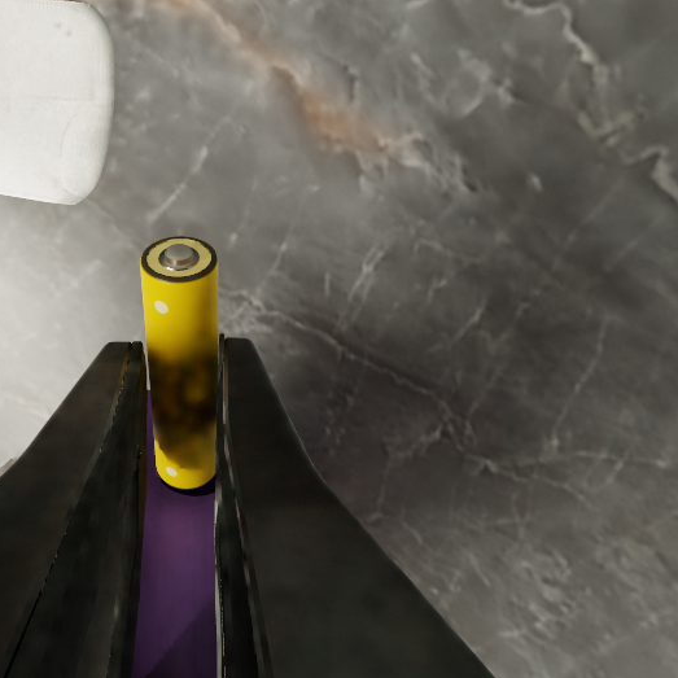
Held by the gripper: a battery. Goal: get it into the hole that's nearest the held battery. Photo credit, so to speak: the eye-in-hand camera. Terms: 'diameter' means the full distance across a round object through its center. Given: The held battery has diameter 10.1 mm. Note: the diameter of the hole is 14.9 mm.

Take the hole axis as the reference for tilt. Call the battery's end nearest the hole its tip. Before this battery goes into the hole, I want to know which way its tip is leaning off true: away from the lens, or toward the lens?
Toward the lens
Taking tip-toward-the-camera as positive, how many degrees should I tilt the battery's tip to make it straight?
-1.5 degrees
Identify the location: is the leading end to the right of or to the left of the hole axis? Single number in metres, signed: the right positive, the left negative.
-0.0015
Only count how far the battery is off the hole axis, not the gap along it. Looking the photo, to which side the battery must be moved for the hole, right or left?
Right
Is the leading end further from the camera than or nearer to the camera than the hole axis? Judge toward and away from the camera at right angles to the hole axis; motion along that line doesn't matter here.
nearer
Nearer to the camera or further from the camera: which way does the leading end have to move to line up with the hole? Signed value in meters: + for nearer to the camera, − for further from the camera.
-0.0037
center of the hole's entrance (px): (196, 457)
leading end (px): (187, 467)
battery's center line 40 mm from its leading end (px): (179, 272)
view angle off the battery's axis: 37.2°
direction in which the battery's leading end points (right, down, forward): [0.01, 0.82, 0.57]
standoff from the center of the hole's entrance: 0.0024 m
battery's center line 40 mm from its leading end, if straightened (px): (180, 277)
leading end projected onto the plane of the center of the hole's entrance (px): (187, 476)
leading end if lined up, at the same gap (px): (196, 448)
